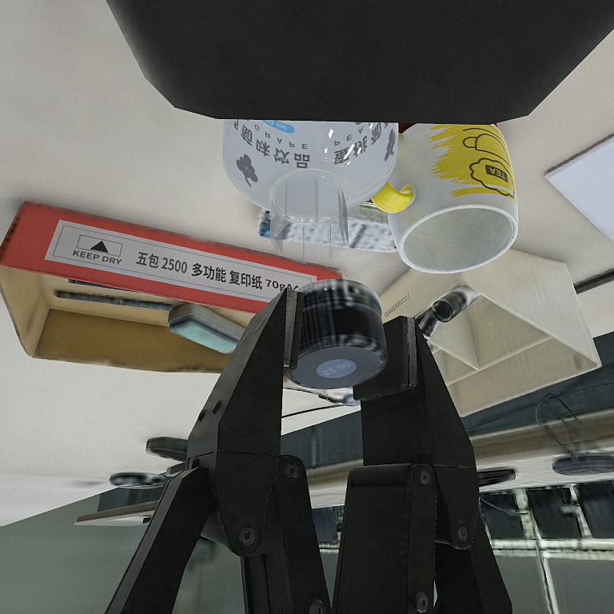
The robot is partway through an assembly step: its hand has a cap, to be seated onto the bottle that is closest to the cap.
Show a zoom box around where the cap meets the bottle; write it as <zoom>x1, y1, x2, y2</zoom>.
<zoom>240, 180, 490, 430</zoom>
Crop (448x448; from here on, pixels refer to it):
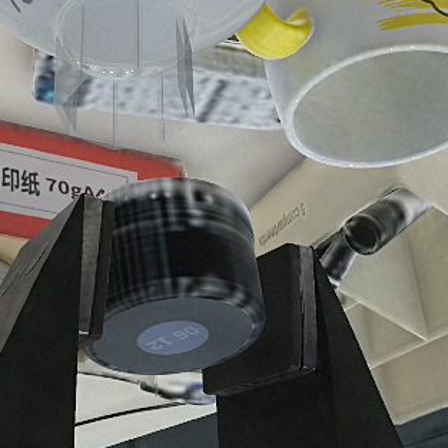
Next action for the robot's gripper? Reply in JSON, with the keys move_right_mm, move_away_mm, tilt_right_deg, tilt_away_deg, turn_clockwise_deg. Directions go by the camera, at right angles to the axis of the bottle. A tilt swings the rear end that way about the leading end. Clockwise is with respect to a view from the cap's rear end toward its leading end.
{"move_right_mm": -5.6, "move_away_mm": -1.7, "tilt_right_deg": -5, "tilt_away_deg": 7, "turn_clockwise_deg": 0}
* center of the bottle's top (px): (124, 112)
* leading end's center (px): (157, 233)
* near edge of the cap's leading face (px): (157, 175)
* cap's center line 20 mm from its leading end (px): (172, 336)
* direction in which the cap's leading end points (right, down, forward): [-0.09, -0.82, 0.57]
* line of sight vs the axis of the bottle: 54 degrees
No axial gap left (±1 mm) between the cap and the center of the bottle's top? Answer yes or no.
no
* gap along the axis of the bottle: 24.4 mm
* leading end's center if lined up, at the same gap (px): (125, 229)
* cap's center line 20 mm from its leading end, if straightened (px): (161, 343)
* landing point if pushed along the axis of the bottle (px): (154, 117)
